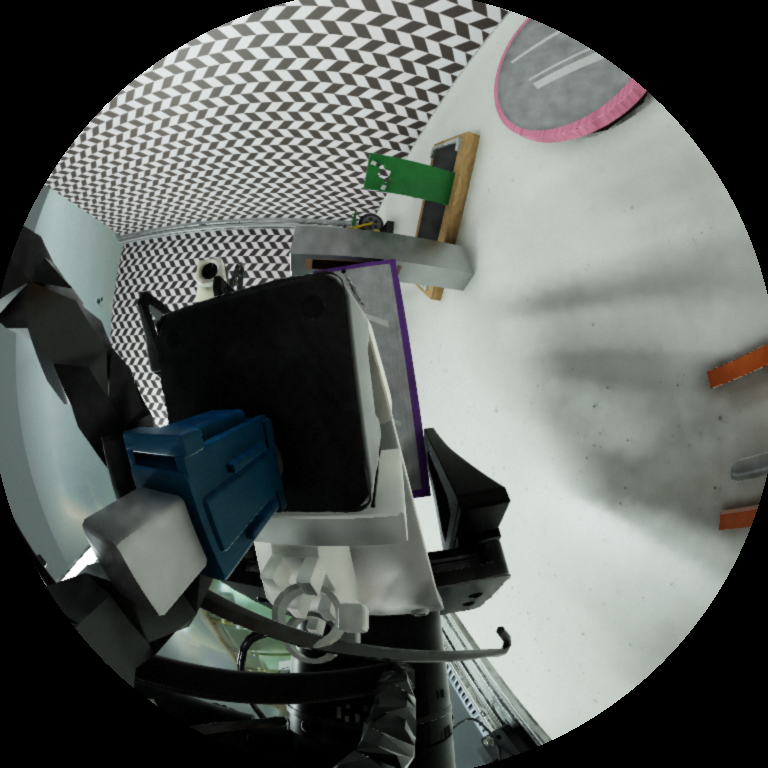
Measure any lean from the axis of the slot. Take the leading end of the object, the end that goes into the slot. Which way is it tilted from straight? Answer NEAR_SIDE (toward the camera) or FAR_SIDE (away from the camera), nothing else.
NEAR_SIDE
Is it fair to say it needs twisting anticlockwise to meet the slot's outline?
No
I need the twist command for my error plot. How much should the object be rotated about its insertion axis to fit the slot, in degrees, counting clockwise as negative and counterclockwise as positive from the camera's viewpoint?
-18°
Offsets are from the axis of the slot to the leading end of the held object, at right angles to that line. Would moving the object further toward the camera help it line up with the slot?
No
